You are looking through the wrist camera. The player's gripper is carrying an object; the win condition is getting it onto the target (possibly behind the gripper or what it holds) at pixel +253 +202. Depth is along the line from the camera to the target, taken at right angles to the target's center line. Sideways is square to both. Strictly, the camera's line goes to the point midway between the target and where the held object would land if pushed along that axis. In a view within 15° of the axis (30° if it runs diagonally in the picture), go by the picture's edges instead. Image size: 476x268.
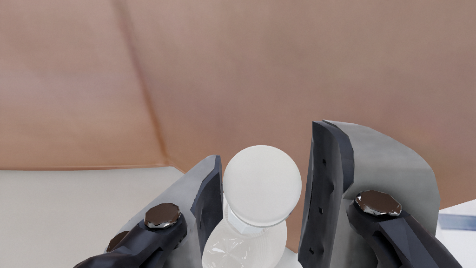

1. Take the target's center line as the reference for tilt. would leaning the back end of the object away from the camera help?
yes
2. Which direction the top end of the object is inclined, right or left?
It is inclined to the left.
